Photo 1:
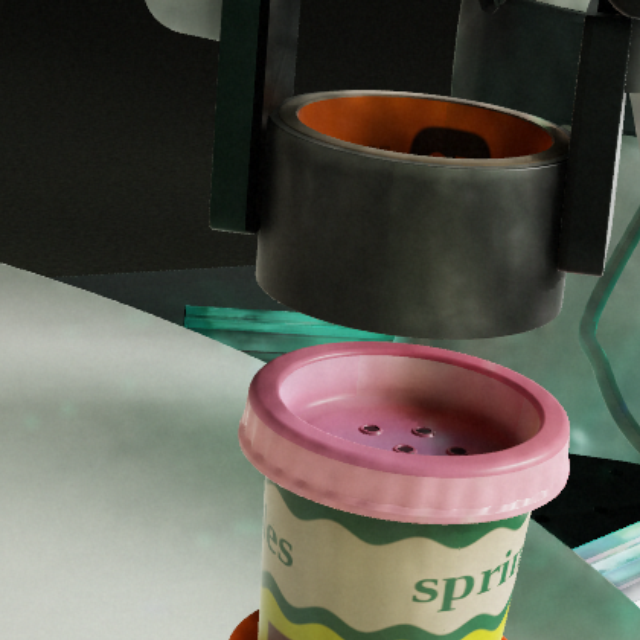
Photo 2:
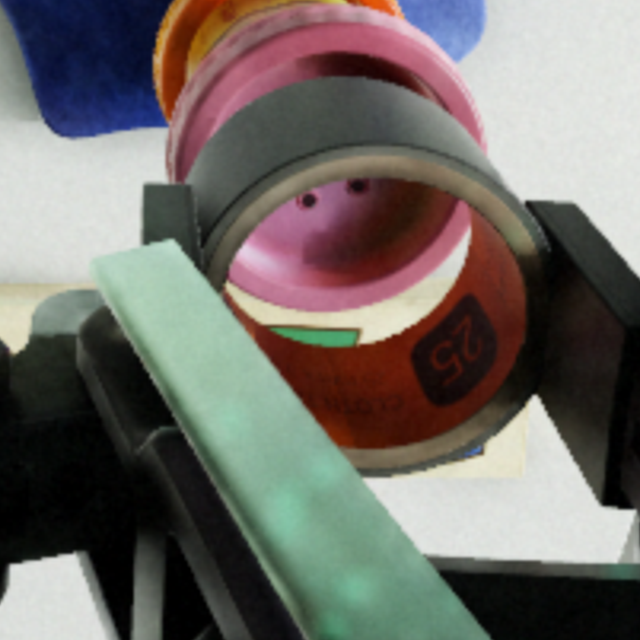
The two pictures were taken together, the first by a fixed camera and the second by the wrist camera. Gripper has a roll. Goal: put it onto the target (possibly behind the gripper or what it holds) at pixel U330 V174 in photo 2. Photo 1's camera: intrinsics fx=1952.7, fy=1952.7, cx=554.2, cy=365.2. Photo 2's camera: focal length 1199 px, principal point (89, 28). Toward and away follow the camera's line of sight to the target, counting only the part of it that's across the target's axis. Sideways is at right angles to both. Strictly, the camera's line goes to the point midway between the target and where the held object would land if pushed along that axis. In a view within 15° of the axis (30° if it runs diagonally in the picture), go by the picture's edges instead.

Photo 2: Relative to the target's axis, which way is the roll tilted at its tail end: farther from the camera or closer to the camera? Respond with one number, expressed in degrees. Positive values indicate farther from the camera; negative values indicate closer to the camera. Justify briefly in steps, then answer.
If it were straight, the roll would be seen about 27° from end-on
It's seen about 26° from end-on
Its tail end leans 27 - 26 = 1° closer to the camera, so its leading end points farther from the camera
Final answer: -1
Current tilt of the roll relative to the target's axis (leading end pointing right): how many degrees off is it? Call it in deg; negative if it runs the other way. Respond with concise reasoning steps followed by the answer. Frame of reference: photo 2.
Leading end at (338, 228)
20 mm back along its center line: (364, 294)
If it were straight, that would be at (367, 295)
The difference has a component of 2.8 px left
At about 7.88 px/mm, that's 2.8 / 7.88 = 0.4 mm
Its tail end leans asin(0.4 / 20) = 1° that way, so its leading end points right
Final answer: 1
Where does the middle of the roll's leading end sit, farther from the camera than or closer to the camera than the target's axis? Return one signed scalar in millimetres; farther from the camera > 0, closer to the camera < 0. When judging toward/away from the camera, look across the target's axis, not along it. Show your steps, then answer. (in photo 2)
Photo 2: leading end at (338, 228), target at (330, 174)
Photo 1: leading end at (409, 289), target at (410, 395)
Let g be the gap along the axis, d the offset away from photo 2's camera, and s the offset to the right in photo 2
s ≈ -2.3 mm
In photo 2 it looks 7.4 mm out along the axis: 0.42 g + 0.91 d + 0.01 s = 7.4
In photo 1 it looks 15.9 mm out along the axis: 0.93 g - 0.34 d + 0.13 s = 15.9
Solving: g = 17.5 mm, d = 0.1 mm
Final answer: 0.1
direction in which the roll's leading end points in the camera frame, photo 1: [-0.12, 0.93, 0.34]
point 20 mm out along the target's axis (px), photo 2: (356, 229)
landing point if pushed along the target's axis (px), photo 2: (317, 181)
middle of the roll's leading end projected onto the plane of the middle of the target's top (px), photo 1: (396, 396)
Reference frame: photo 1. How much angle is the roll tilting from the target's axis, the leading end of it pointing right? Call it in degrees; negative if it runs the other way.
1
